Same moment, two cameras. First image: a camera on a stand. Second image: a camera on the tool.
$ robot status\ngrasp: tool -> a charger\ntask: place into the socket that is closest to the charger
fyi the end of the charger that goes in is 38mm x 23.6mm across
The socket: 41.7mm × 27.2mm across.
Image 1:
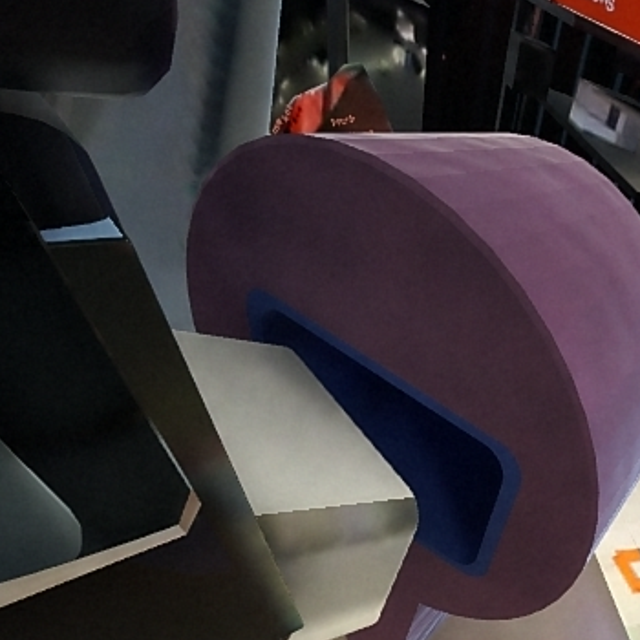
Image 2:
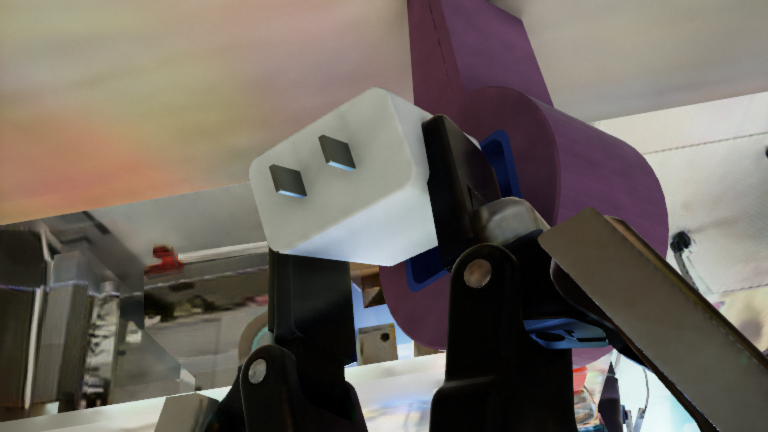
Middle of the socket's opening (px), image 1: (377, 452)
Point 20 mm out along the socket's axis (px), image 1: (266, 525)
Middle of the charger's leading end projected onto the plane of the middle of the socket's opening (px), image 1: (376, 453)

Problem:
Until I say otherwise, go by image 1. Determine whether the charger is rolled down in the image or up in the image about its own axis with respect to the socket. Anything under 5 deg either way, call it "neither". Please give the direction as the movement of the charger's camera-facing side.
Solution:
neither
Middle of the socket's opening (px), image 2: (455, 214)
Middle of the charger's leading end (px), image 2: (428, 203)
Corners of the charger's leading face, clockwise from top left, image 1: (283, 336), (433, 504), (377, 633), (260, 469)
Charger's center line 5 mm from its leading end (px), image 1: (293, 486)
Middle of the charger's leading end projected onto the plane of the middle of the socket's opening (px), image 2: (455, 212)

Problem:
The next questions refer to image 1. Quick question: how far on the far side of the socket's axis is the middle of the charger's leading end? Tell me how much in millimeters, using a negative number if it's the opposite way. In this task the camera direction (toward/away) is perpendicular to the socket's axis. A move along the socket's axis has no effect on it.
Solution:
0.4
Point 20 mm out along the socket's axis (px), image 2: (396, 194)
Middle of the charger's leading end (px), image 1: (330, 483)
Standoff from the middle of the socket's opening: 9.4 mm
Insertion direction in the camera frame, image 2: [0.81, 0.24, 0.54]

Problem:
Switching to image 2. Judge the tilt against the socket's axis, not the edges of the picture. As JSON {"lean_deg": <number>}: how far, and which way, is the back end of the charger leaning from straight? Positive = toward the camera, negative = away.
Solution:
{"lean_deg": 27}
